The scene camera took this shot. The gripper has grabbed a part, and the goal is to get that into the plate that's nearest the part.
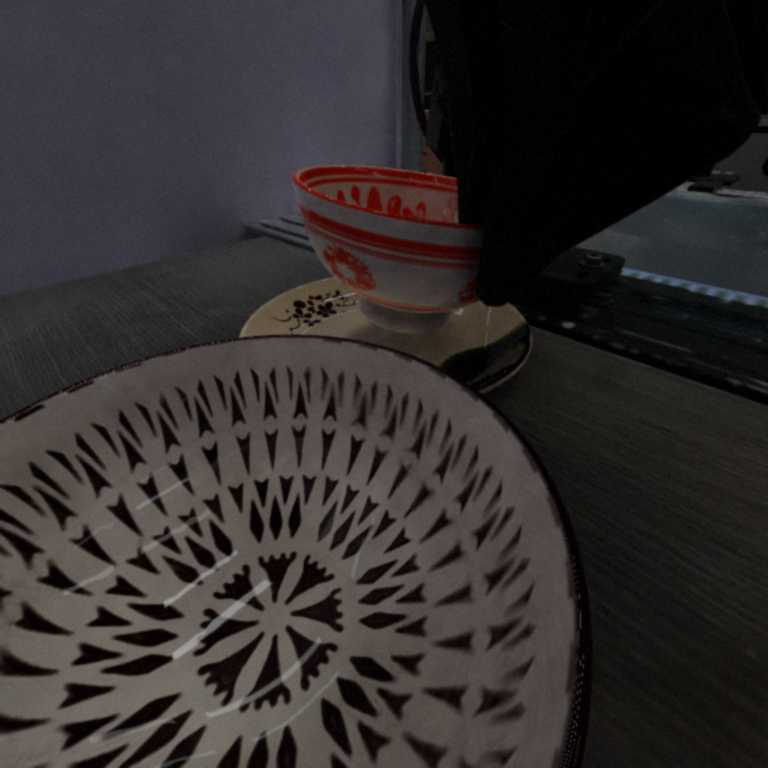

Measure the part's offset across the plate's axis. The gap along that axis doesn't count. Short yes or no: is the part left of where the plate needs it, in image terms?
No

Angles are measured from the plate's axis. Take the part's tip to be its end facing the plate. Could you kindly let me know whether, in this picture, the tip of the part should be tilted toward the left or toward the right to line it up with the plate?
The tip should be tilted toward the right.

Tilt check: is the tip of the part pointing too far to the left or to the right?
left
